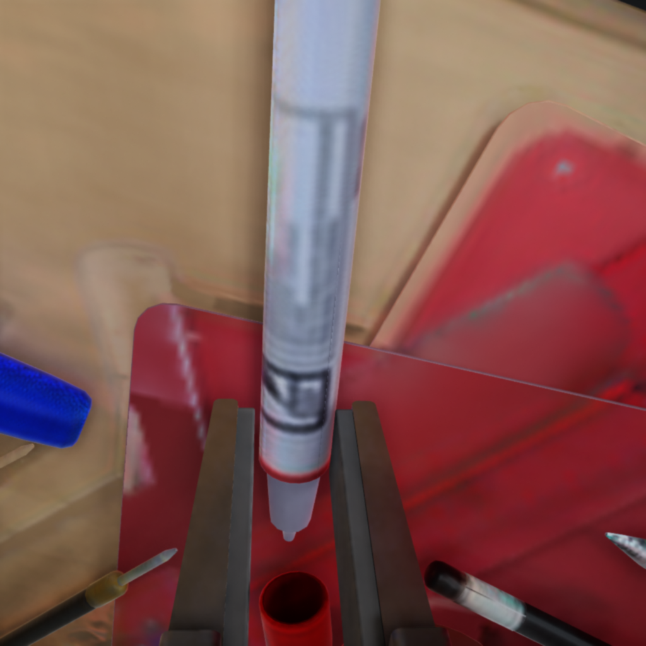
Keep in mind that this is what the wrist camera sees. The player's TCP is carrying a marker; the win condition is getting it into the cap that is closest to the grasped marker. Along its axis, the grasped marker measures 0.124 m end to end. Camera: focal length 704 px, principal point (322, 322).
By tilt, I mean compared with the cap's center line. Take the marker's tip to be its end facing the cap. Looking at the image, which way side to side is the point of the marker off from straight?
Left
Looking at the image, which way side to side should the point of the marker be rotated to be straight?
Right
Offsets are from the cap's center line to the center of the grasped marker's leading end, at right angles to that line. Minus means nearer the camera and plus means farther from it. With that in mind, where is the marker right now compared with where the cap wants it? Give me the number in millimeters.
+2.9 mm
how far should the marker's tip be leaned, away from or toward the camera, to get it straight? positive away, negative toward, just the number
-6°
